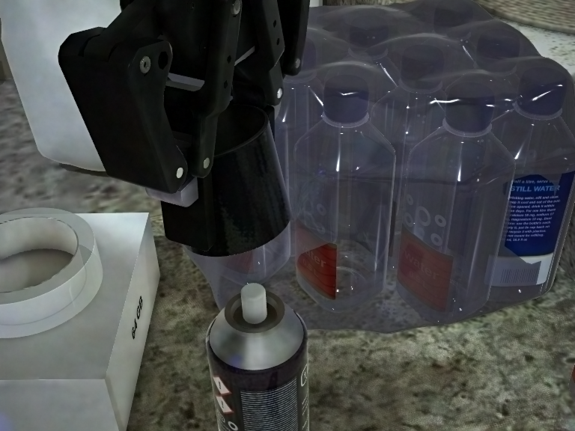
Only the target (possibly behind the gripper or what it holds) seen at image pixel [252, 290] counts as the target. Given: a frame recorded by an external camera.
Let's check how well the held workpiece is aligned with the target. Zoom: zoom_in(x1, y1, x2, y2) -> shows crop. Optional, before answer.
zoom_in(140, 100, 350, 310)
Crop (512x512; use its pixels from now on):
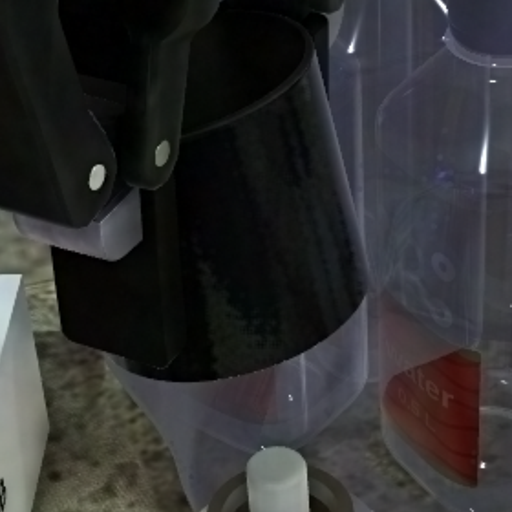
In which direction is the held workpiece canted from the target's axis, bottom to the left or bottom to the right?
right
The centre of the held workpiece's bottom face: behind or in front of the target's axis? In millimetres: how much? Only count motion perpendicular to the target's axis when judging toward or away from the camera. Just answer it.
behind, 6.1 mm
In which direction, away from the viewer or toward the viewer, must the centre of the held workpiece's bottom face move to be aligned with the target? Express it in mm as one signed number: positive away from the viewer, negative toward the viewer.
-6.1
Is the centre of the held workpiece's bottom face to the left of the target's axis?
yes
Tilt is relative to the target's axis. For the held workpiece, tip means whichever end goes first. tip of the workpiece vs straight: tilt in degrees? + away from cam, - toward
-6.5°
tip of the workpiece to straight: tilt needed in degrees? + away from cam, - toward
+6.5°
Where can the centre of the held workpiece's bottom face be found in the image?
[233, 299]
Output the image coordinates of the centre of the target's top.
[275, 463]
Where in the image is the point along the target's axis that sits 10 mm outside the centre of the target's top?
[273, 426]
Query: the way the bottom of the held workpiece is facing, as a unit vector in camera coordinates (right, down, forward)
[0.20, 0.83, 0.52]
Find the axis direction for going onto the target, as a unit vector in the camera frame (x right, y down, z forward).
[0.02, 0.79, 0.61]
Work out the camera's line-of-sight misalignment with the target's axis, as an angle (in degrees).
46.6°
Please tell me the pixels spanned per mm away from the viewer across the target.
3.5
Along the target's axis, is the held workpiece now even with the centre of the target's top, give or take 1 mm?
no
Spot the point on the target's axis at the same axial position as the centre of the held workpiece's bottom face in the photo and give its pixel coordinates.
[265, 317]
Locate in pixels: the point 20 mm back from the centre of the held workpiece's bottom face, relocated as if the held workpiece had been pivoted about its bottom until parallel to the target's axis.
[226, 211]
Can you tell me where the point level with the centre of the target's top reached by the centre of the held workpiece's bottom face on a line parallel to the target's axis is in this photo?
[246, 445]
